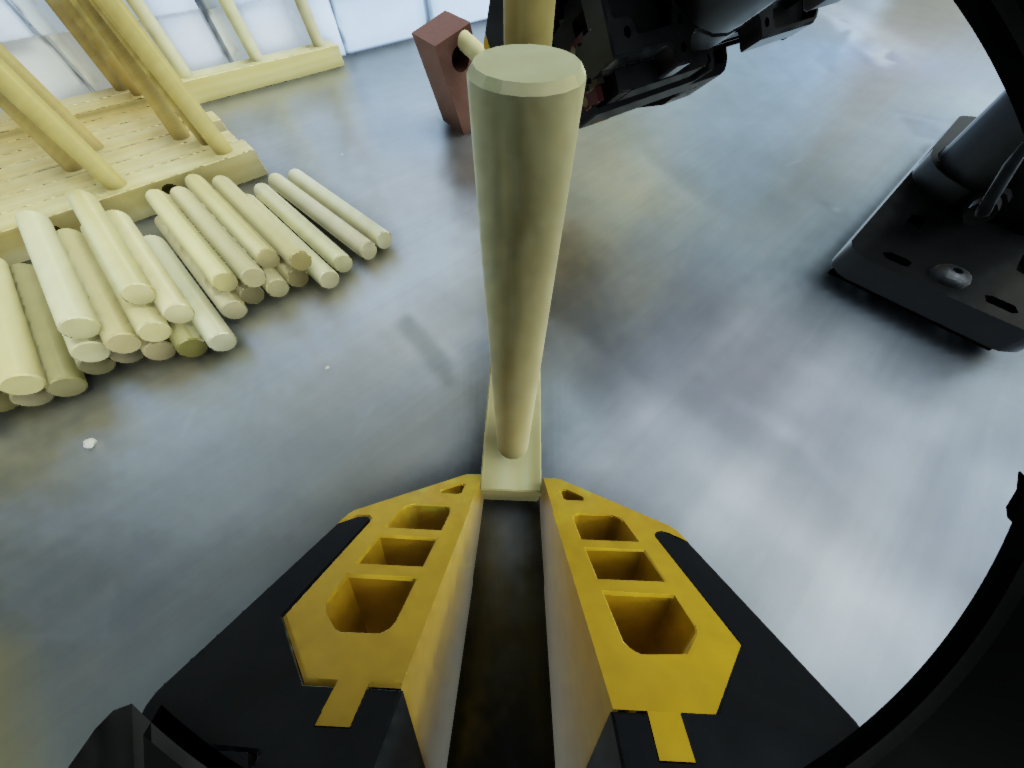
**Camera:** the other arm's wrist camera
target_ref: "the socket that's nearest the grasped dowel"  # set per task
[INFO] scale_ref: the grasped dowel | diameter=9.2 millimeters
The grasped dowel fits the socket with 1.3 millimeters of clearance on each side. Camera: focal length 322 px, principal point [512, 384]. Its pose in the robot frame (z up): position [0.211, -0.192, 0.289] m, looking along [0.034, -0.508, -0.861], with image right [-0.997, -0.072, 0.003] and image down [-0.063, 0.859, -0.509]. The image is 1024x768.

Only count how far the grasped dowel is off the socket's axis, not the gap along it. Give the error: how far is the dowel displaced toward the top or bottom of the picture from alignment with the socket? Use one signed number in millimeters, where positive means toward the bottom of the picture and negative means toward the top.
-8 mm
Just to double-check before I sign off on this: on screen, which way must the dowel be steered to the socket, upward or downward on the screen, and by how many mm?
Downward, 8 mm
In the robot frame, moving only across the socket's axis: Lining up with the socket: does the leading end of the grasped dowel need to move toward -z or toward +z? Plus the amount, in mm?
-z, 9 mm
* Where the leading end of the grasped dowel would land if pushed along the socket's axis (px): [459, 38]
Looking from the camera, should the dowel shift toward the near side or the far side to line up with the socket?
Far side
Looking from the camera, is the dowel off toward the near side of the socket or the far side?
Near side
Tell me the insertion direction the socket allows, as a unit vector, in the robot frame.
[0.63, -0.78, 0.00]
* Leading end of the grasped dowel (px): [463, 40]
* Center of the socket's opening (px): [460, 59]
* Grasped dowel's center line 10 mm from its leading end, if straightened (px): [473, 45]
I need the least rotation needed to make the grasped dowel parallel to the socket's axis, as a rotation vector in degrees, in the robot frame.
[8, 6, -1]
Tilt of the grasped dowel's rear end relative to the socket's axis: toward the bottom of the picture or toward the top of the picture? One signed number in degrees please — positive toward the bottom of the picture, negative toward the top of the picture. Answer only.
8
